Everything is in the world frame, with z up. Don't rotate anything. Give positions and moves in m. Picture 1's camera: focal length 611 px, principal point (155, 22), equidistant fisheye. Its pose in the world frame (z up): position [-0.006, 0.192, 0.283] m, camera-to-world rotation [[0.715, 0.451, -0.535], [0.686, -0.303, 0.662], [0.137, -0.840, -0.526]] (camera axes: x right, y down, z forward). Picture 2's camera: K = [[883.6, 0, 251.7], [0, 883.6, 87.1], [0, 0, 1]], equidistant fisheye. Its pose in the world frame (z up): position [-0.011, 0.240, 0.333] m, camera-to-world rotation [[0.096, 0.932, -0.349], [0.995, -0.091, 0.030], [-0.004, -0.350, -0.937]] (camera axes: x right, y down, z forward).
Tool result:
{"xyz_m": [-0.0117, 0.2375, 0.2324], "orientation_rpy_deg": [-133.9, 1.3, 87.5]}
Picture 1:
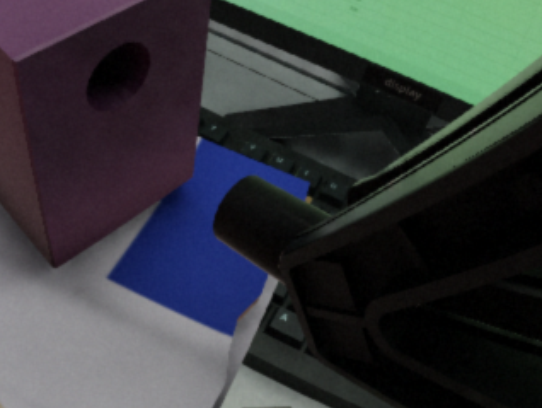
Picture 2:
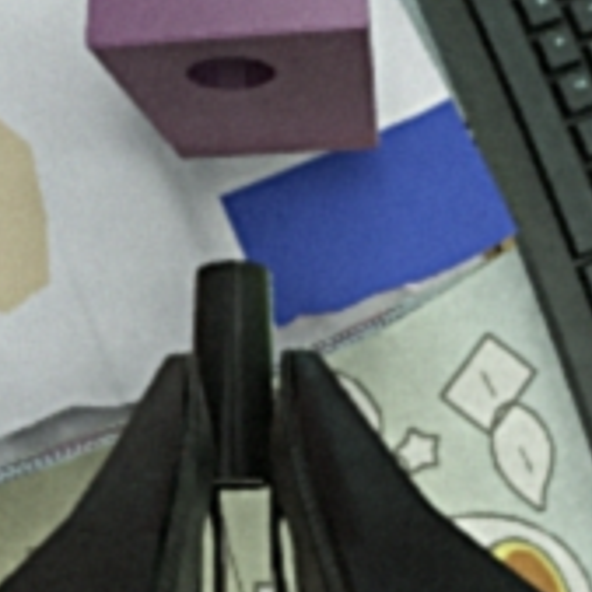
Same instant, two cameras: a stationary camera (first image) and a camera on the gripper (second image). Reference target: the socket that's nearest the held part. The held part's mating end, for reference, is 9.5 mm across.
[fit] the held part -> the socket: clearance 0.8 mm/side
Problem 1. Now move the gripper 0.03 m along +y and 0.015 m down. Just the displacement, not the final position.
[0.0000, 0.0300, -0.0150]

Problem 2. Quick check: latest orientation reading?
[-133.9, 1.3, 87.5]

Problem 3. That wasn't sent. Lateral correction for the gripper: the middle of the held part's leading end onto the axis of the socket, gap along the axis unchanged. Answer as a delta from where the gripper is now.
[0.0000, 0.0001, 0.0042]
